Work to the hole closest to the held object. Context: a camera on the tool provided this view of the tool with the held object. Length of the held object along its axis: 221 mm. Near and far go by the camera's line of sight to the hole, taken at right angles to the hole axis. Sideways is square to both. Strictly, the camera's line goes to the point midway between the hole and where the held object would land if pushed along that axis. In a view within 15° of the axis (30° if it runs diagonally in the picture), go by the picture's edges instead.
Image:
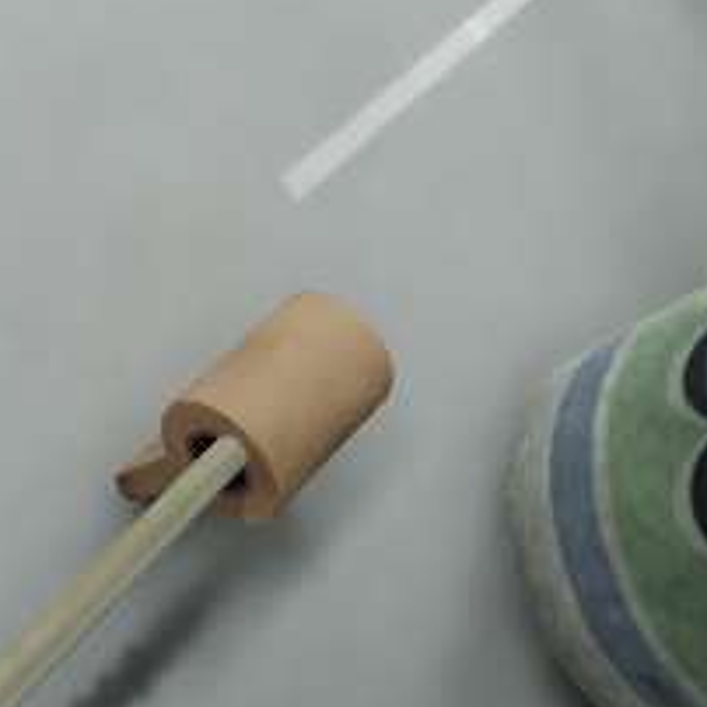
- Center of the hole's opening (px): (217, 463)
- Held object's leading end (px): (236, 447)
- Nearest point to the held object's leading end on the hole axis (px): (211, 469)
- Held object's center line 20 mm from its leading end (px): (117, 570)
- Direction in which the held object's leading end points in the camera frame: [0.65, -0.51, 0.57]
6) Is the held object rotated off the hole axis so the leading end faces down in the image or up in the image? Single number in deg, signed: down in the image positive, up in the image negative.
-1
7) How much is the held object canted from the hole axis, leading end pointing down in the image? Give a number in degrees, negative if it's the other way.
-1
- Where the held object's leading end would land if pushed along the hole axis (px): (243, 440)
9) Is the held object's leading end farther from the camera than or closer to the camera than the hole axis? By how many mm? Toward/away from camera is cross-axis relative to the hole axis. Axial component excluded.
7.1 mm closer
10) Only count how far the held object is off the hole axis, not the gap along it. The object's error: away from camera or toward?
Toward the camera.
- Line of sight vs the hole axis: 58°
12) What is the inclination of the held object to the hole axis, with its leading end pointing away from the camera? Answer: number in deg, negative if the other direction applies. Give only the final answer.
-4
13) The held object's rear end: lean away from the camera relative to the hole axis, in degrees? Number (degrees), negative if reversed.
4
